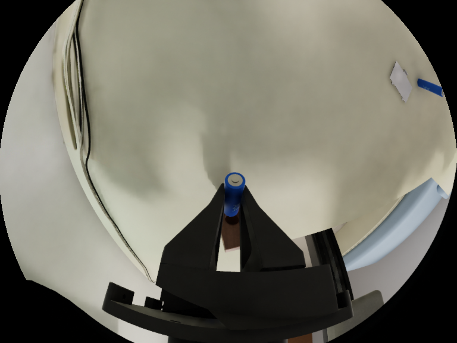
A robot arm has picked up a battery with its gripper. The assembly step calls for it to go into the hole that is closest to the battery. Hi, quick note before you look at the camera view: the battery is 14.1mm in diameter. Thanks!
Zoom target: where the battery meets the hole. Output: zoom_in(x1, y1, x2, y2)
zoom_in(170, 150, 270, 250)
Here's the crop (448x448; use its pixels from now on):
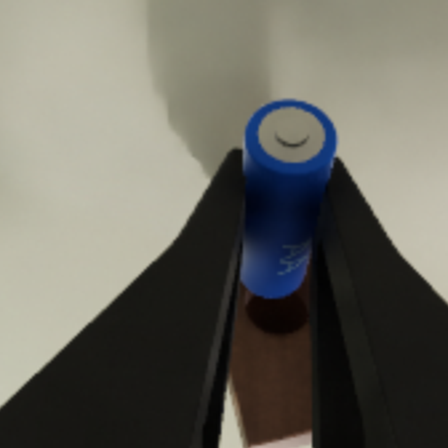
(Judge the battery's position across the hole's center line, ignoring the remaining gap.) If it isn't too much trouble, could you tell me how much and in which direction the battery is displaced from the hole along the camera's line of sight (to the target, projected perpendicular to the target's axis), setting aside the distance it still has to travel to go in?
4.0 mm away from the camera
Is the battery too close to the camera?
No.
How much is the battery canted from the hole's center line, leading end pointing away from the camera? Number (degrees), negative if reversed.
-4.2
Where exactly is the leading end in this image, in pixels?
[271, 268]
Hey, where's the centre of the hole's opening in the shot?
[279, 301]
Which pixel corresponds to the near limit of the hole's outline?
[274, 334]
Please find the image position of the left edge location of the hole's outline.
[244, 296]
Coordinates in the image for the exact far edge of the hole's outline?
[284, 270]
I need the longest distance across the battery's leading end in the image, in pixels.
68 px
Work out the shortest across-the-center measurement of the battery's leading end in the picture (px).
61 px
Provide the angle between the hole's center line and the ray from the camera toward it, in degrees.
17.7°
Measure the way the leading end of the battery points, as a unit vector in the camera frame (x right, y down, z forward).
[-0.05, 0.62, 0.79]
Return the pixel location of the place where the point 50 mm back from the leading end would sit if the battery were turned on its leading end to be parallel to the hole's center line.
[286, 151]
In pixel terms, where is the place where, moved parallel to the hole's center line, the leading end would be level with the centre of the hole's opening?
[269, 283]
